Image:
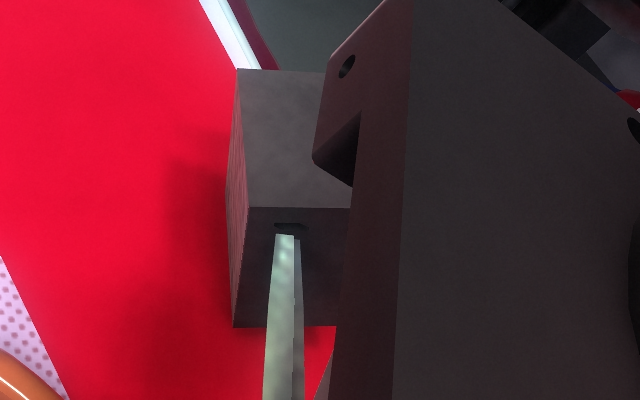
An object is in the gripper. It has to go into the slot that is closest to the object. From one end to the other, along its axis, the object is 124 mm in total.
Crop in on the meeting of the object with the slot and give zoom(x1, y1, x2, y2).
zoom(170, 180, 350, 360)
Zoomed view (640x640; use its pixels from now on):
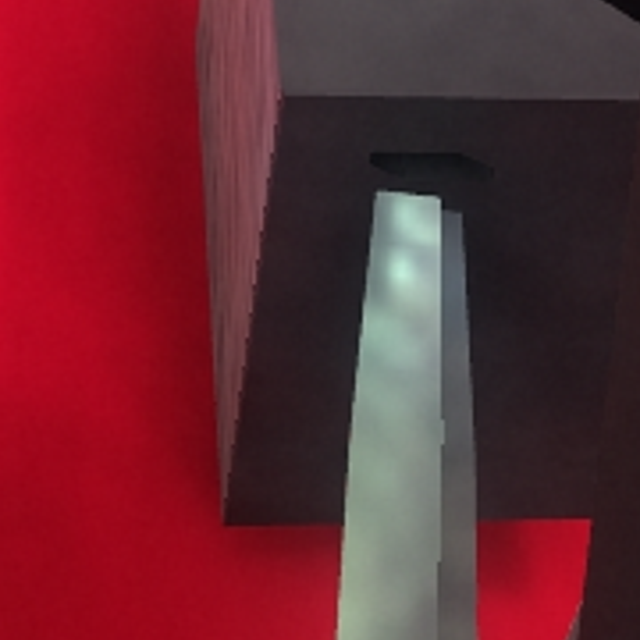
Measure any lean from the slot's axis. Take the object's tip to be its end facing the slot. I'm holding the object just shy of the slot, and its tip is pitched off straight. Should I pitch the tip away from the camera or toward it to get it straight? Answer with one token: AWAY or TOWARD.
TOWARD
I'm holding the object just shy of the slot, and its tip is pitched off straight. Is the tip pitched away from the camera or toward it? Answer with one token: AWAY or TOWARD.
AWAY
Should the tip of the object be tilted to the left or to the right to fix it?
The tip should be tilted to the left.
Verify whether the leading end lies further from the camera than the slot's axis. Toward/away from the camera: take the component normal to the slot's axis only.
No
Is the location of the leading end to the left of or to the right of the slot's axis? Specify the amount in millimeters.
Left, 1.5 mm
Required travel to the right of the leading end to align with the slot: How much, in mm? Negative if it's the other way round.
+1.5
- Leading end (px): (418, 203)
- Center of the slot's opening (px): (432, 166)
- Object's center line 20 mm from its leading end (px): (413, 395)
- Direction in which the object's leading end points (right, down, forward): [-0.02, -0.64, 0.77]
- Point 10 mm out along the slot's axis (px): (446, 264)
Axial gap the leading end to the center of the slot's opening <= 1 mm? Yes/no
No
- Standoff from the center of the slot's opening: 5.0 mm
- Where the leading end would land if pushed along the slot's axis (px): (411, 155)
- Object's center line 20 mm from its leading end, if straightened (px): (446, 415)
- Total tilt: 9.6°
